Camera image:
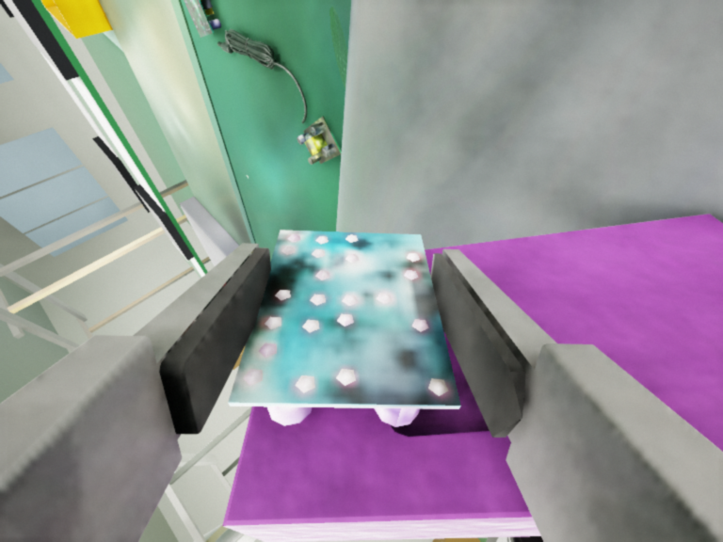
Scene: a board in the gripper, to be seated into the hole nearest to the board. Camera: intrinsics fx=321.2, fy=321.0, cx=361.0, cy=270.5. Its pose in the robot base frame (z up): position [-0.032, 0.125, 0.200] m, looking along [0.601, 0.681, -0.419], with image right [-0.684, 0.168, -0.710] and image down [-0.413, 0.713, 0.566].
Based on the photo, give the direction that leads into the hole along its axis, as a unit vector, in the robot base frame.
[0.00, 1.00, 0.00]
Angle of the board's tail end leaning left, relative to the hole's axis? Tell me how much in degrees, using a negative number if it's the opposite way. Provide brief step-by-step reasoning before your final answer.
Leading end at (347, 338)
10 mm back along its center line: (347, 315)
If it were straight, that would be at (339, 316)
The difference has a component of 8.3 px right
At about 3.91 px/mm, that's 8.3 / 3.91 = 2.1 mm
Its tail end leans asin(2.1 / 10) = 12° that way, so its leading end points left
Answer: -12
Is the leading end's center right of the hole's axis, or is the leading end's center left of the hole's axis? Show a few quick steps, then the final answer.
Leading end at (347, 338), hole at (445, 342)
Gap along the axis ≈ 7.9 mm
Pushed straight in, it lands at (352, 353)
Its miss has a component of 94.0 px left
Scale that way ≈ 3.49 px/mm
Offset = 94.0 / 3.49 = 26.9 mm
Answer: left
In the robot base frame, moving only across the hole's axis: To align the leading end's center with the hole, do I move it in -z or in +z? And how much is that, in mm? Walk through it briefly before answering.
Move right ≈ 27.0 mm, along [-0.65, 0.00, -0.76]
Move away from the camera ≈ -0.6 mm, along [0.76, 0.00, -0.65]
z: 27.0 × -0.76 + -0.6 × -0.65 = -20.1 mm
Answer: 20.1 mm -z
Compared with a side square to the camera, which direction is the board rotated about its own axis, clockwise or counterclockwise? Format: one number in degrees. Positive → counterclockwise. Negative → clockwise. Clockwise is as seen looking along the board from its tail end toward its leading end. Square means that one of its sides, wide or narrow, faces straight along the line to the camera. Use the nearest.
-1
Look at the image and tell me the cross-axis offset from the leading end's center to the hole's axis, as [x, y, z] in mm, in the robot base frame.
[-18.0, 0.0, -20.1]
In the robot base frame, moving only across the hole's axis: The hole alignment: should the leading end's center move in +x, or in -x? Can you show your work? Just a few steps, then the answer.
Move right ≈ 27.0 mm, along [-0.65, 0.00, -0.76]
Move away from the camera ≈ -0.6 mm, along [0.76, 0.00, -0.65]
x: 27.0 × -0.65 + -0.6 × 0.76 = -18.0 mm
Answer: -x
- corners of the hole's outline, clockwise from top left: (379, 286), (486, 274), (548, 428), (387, 437)
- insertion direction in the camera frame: [0.17, 0.71, 0.68]
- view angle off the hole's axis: 33 deg
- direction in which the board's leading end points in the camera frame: [-0.04, 0.73, 0.68]
